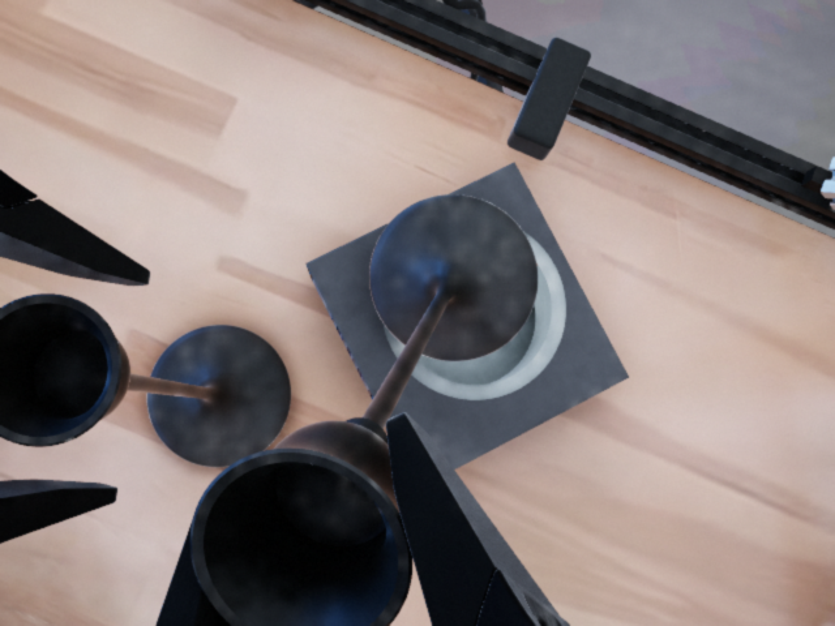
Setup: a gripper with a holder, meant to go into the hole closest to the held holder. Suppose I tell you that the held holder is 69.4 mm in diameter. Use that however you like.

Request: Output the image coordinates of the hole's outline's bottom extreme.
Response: (475, 385)
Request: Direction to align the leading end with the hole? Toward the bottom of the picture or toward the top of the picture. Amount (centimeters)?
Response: Down, 0.68 cm
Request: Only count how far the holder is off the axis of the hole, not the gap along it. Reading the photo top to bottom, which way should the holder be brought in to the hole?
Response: Toward the bottom
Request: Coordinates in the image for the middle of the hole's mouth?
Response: (474, 306)
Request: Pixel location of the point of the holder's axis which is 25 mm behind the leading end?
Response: (446, 289)
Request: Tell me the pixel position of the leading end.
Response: (453, 278)
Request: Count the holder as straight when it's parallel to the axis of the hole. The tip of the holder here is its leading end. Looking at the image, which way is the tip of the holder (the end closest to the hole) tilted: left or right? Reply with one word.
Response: right
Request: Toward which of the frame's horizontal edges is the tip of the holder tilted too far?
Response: Toward the top edge
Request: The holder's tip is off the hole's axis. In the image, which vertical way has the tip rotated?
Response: Up
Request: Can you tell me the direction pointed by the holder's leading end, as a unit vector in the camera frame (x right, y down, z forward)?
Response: [0.14, -0.22, 0.97]
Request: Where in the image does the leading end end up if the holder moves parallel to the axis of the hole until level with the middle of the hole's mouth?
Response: (444, 291)
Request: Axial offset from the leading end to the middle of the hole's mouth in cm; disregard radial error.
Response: Unclear from nearly end-on: about 2.10 to 6.00 cm. A side view would settle it.
